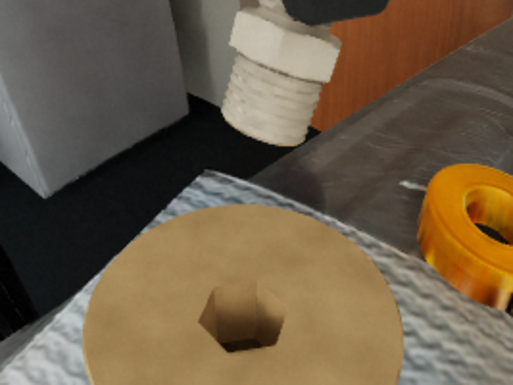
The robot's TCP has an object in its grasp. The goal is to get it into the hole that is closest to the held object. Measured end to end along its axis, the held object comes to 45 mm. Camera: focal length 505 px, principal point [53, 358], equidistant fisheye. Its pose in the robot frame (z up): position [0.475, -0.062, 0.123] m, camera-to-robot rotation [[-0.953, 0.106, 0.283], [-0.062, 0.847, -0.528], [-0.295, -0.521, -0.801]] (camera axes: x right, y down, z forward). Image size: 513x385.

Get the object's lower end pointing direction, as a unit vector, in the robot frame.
[0.35, 0.12, -0.93]
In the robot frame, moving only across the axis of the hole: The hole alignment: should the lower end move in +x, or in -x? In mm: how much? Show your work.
Move right ≈ -3.5 mm, along [-0.98, 0.19, 0.00]
Move away from the camera ≈ -10.8 mm, along [-0.19, -0.98, 0.00]
x: -3.5 × -0.98 + -10.8 × -0.19 = 5.5 mm
So: 5.5 mm +x
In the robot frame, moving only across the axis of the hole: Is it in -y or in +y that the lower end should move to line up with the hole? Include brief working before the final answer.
Move right ≈ -3.5 mm, along [-0.98, 0.19, 0.00]
Move away from the camera ≈ -10.8 mm, along [-0.19, -0.98, 0.00]
y: -3.5 × 0.19 + -10.8 × -0.98 = 9.9 mm
So: +y
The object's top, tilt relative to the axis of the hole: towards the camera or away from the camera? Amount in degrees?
12° away
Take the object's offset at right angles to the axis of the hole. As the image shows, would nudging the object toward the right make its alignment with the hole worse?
Yes
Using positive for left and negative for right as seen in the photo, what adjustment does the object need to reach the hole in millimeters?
+3.5 mm
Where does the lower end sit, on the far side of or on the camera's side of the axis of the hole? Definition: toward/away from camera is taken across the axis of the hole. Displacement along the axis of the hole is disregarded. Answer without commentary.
far side
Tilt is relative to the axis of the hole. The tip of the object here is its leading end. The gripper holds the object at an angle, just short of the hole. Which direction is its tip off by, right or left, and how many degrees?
Left, 19 degrees
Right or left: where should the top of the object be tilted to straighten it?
left
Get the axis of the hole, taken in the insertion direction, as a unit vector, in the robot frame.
[0.00, 0.00, -1.00]
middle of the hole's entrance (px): [243, 315]
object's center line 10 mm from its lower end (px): [280, 67]
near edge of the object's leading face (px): [267, 144]
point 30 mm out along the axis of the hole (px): [241, 190]
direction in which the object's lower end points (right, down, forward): [-0.07, 0.63, 0.78]
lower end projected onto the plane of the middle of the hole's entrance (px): [262, 272]
